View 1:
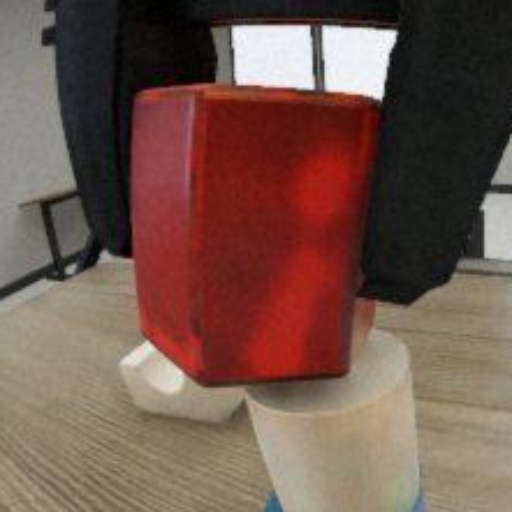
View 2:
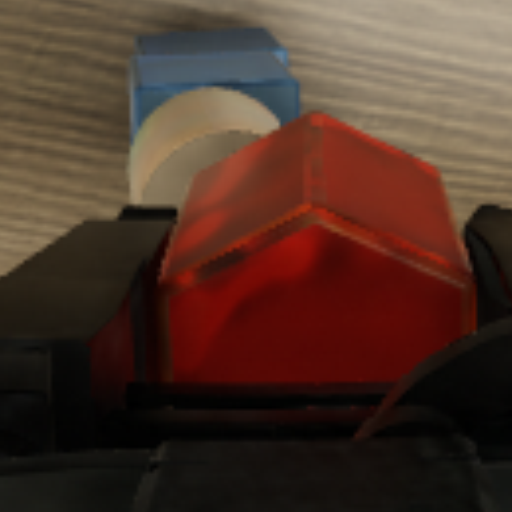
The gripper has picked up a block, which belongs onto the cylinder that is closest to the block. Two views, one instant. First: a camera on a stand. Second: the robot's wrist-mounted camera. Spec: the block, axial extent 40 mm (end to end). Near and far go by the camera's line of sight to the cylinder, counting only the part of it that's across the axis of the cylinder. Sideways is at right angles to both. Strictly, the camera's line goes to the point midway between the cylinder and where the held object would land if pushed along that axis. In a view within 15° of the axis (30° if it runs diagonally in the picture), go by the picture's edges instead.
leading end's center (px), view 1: (259, 333)
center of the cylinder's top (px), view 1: (324, 361)
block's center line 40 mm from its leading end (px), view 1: (272, 93)
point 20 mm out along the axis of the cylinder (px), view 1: (305, 246)
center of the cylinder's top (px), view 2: (231, 220)
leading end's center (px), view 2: (315, 235)
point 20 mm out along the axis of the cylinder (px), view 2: (250, 267)
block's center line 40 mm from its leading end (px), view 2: (315, 364)
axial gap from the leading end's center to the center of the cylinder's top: 4 mm
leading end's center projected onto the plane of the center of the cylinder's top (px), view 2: (309, 226)
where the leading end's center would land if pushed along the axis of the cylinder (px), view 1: (264, 354)

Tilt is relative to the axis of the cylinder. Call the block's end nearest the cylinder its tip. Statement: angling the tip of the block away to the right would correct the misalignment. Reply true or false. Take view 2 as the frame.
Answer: false

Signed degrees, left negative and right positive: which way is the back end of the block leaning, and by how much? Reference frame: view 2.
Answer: -11°

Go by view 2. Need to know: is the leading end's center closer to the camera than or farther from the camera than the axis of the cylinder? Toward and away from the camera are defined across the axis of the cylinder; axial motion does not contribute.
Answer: farther

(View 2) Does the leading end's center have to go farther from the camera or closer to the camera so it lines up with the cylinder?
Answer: closer

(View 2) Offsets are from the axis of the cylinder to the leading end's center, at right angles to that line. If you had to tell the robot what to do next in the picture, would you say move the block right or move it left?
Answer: I'd say move it left.

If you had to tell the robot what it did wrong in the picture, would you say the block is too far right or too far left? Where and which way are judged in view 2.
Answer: I'd say it's too far right.

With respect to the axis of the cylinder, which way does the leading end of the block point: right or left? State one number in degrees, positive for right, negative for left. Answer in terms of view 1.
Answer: -11

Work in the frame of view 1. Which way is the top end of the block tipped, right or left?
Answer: It's tipped right.
